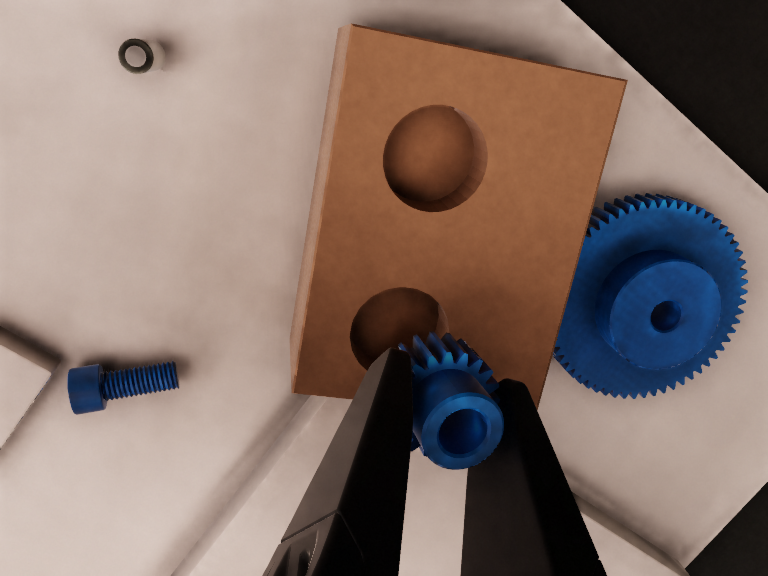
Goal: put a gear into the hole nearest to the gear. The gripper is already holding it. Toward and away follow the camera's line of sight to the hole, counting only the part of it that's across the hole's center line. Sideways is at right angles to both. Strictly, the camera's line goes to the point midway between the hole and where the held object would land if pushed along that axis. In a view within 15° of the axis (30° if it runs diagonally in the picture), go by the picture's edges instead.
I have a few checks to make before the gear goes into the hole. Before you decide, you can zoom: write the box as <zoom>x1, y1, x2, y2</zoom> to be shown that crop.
<zoom>290, 230, 540, 480</zoom>
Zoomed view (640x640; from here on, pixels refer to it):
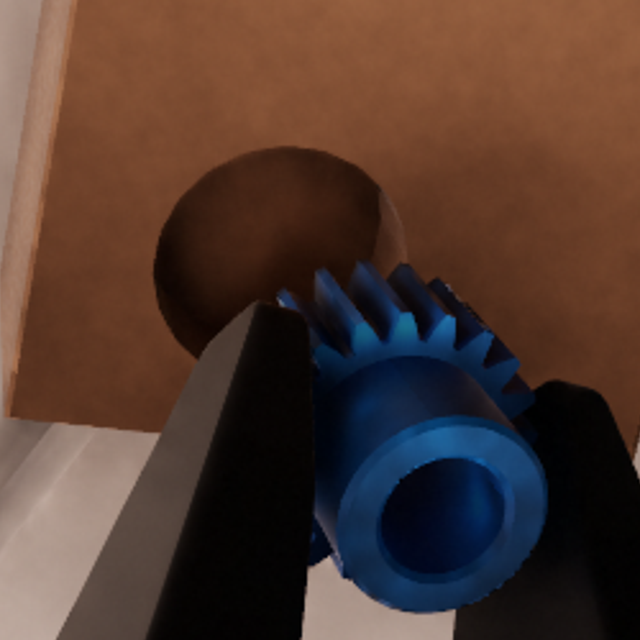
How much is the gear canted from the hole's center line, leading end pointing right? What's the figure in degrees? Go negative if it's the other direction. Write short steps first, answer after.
Leading end at [356, 388]
20 mm back along its center line: [443, 515]
If it were straight, that would be at [414, 516]
The difference has a component of 27.0 px right
At about 14.61 px/mm, that's 27.0 / 14.61 = 1.8 mm
Its tail end leans asin(1.8 / 20) = 5° that way, so its leading end points left
Answer: -5
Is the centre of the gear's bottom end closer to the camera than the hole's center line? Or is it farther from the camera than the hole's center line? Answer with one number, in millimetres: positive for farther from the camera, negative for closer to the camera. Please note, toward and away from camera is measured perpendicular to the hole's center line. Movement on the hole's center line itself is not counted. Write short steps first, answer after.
Leading end at [356, 388], hole at [281, 268]
Gap along the axis ≈ 31.8 mm
Pushed straight in, it lands at [289, 242]
Its miss has a component of 19.9 px closer to the camera
Scale that way ≈ 9.64 px/mm
Offset = 19.9 / 9.64 = 2.1 mm
Answer: -2.1
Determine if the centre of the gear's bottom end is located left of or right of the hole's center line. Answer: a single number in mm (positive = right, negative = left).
1.7
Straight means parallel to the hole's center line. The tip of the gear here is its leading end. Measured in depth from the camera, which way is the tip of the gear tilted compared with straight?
Toward the camera
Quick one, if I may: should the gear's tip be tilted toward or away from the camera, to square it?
Away
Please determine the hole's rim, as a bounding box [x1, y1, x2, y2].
[153, 146, 407, 384]
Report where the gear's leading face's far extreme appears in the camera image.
[402, 497]
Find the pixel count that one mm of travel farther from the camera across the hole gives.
9.6
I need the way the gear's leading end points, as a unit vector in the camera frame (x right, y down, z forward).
[-0.24, -0.31, 0.92]
